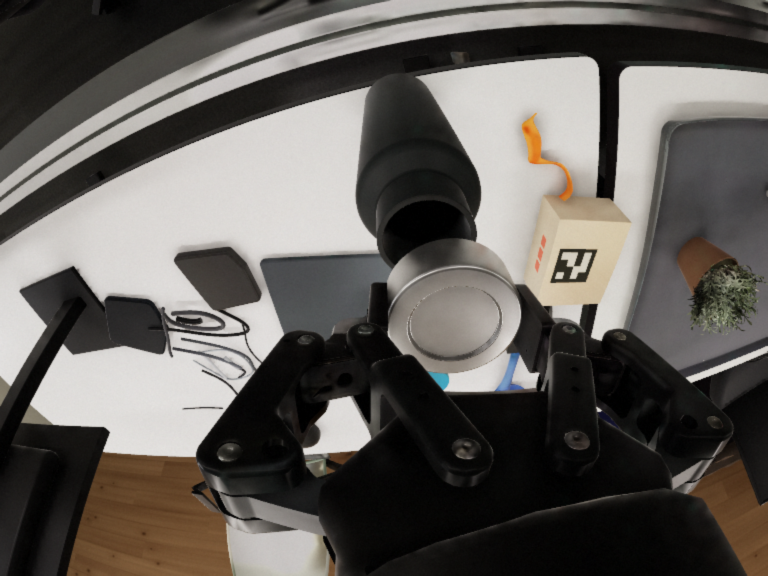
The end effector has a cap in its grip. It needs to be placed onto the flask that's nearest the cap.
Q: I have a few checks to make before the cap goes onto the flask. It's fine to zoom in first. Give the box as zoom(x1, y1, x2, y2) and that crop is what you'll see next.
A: zoom(330, 160, 560, 390)
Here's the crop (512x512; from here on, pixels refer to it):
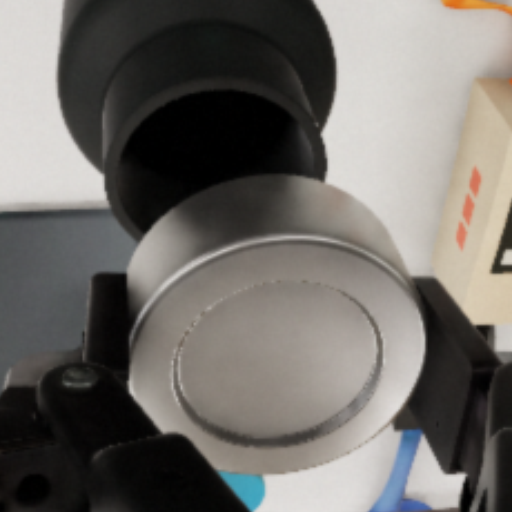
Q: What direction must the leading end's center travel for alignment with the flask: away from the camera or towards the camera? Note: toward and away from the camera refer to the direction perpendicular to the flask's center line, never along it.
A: Towards
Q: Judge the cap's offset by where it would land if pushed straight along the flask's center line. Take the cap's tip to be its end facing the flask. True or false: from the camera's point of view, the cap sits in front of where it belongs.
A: False
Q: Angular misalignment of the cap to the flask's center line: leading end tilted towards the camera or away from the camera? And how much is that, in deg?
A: 7° away
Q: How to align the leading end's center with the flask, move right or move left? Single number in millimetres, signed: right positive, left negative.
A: -4.5
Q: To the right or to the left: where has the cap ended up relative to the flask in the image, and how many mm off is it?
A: To the right, 4.5 mm
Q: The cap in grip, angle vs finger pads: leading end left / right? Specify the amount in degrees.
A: 0°
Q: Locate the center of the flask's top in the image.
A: (216, 178)
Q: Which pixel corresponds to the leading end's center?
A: (263, 300)
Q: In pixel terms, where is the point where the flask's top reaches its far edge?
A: (234, 263)
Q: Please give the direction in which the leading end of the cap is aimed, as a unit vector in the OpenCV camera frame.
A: [0.00, -0.56, 0.83]
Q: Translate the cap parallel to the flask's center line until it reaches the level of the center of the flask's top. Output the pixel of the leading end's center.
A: (246, 218)
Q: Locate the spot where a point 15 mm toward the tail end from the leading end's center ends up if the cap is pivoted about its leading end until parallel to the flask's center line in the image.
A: (274, 354)
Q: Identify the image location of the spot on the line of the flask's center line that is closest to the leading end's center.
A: (231, 258)
